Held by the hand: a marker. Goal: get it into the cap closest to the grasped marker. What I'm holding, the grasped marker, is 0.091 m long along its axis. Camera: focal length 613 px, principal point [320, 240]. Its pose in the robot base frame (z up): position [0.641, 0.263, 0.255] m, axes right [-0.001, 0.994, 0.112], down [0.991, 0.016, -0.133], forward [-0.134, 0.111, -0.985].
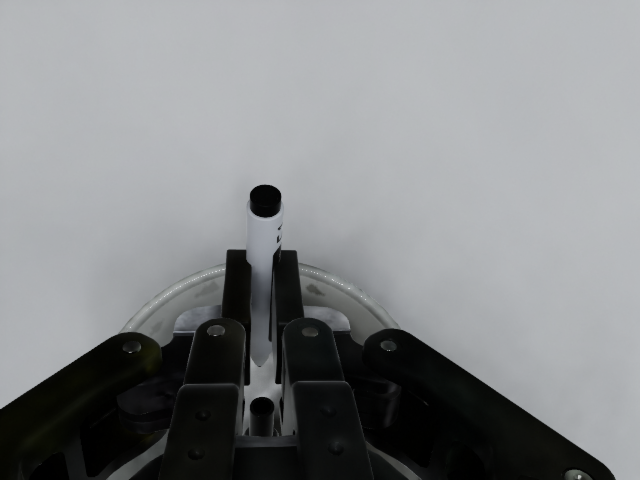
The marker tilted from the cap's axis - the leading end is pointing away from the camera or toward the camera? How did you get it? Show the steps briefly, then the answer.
If it were straight, the marker would be seen about 40° from end-on
It's seen about 28° from end-on
Its rear end leans 40 - 28 = 12° toward the camera, so its leading end points away from the camera
Answer: away

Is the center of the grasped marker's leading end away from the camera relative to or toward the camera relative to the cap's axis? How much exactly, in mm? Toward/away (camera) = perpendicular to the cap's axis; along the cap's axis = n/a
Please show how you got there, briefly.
Leading end at [259, 366], cap at [262, 406]
Gap along the axis ≈ 30.7 mm
Pushed straight in, it lands at [257, 417]
Its miss has a component of 10.5 px toward the camera
Scale that way ≈ 2.07 px/mm
Offset = 10.5 / 2.07 = 5.1 mm
Answer: toward, 5.1 mm

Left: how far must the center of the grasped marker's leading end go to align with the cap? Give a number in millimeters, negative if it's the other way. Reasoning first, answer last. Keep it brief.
Leading end at [259, 366], cap at [262, 406]
Gap along the axis ≈ 30.7 mm
Pushed straight in, it lands at [257, 417]
Its miss has a component of 3.9 px left
Scale that way ≈ 2.48 px/mm
Offset = 3.9 / 2.48 = 1.6 mm
Answer: -1.6

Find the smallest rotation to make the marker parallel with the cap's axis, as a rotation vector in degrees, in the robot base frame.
[0, -12, 0]

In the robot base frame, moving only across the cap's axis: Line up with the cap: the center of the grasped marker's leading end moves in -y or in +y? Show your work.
Move right ≈ 1.6 mm, along [0.02, 1.00, 0.02]
Move away from the camera ≈ 5.0 mm, along [-0.72, 0.03, -0.70]
y: 1.6 × 1.0 + 5.0 × 0.03 = 1.8 mm
Answer: +y

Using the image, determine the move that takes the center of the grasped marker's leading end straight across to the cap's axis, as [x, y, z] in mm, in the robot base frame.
[-3.6, 1.7, -3.5]

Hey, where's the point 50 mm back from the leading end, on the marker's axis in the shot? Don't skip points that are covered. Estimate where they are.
[262, 288]

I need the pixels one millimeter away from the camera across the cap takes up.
2.0

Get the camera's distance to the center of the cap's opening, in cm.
26.0 cm

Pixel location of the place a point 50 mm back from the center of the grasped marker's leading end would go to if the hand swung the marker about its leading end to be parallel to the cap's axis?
[262, 263]

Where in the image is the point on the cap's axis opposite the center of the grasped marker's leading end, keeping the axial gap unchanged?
[264, 356]

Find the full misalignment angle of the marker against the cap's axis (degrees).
12°
